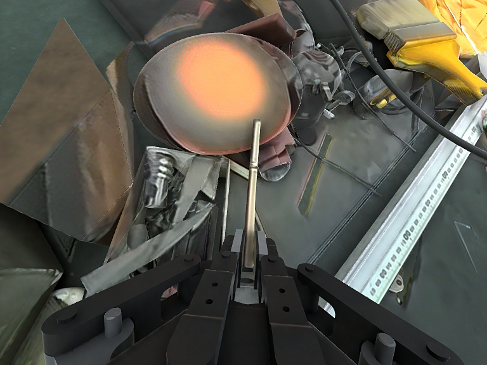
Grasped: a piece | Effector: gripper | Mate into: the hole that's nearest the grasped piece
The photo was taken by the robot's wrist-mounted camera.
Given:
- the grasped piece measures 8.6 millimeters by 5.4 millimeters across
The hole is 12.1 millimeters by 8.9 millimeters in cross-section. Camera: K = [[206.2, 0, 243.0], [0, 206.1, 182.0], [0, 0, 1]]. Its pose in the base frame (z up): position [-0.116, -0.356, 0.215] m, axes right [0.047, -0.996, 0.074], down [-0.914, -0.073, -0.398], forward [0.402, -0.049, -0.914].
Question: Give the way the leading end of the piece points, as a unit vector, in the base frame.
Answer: [-0.97, 0.01, -0.24]
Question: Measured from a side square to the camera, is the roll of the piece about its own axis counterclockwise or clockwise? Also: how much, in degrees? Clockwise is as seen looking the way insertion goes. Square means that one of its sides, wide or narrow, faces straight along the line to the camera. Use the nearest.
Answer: Unclear from this view: somewhere between 35 degrees clockwise and 5 degrees counterclockwise. I'd look again from closer, or from another side.
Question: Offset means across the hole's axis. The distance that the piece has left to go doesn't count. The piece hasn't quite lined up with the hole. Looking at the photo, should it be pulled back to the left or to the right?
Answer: It should be pulled back to the left.
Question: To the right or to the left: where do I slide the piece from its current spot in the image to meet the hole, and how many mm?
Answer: To the left, 1.7 mm
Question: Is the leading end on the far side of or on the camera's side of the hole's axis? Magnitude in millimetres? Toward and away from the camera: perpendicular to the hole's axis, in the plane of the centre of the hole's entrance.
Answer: Can't tell exactly from this view: somewhere between 9.0 mm to the camera's side and 1.0 mm to the far side. I'd look again from closer, or from another side.
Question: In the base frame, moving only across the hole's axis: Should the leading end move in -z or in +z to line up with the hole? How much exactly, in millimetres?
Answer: Can't tell exactly from this view: probably between 6.0 mm -z and 4.0 mm +z. A closer look or another angle would help.
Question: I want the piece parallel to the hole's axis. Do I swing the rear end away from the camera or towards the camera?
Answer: towards
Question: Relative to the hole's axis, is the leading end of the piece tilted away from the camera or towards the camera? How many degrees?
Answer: towards, 4 degrees
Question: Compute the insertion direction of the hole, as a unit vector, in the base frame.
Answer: [-0.95, 0.00, -0.31]
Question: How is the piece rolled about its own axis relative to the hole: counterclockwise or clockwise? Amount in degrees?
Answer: Hard to tell from this view: probably between 17 degrees clockwise and 23 degrees counterclockwise. I'd look again from closer, or from another side.
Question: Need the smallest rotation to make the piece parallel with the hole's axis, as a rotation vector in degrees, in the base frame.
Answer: [0, -4, 0]
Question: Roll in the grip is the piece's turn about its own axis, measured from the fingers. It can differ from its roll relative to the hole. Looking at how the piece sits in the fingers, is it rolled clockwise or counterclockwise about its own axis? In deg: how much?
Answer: Hard to tell from this view: probably between 27 degrees clockwise and 12 degrees counterclockwise. I'd look again from closer, or from another side.
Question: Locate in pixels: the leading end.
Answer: [247, 266]
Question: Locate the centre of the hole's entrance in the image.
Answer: [244, 269]
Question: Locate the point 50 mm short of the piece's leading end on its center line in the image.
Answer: [251, 198]
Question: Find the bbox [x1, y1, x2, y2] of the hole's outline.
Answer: [236, 267, 253, 272]
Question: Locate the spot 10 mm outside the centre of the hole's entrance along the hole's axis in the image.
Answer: [245, 255]
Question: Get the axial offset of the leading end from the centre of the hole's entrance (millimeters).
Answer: 2.7 mm
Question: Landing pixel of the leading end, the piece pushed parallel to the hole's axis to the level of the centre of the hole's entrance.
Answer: [247, 270]
